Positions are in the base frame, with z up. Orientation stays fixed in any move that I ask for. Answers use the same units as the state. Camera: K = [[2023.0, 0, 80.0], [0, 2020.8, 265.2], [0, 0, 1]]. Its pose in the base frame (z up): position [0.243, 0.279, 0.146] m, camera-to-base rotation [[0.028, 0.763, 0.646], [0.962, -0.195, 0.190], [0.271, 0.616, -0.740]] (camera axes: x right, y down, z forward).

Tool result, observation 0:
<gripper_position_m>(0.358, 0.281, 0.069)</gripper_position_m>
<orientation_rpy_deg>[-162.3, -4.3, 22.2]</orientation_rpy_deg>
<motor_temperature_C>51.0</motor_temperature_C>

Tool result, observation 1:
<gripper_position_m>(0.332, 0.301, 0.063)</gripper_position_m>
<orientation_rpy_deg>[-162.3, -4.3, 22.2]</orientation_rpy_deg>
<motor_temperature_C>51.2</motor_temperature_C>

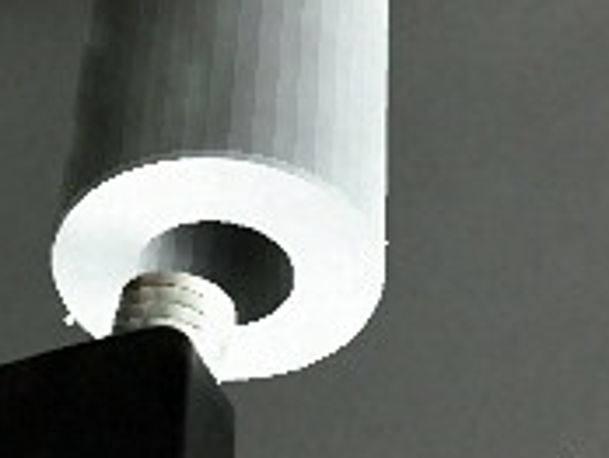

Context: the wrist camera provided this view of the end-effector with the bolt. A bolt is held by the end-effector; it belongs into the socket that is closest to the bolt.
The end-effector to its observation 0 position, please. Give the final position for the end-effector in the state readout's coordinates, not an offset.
(0.358, 0.281, 0.069)

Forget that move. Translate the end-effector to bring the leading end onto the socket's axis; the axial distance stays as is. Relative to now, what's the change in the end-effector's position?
(0.002, 0.002, 0.001)
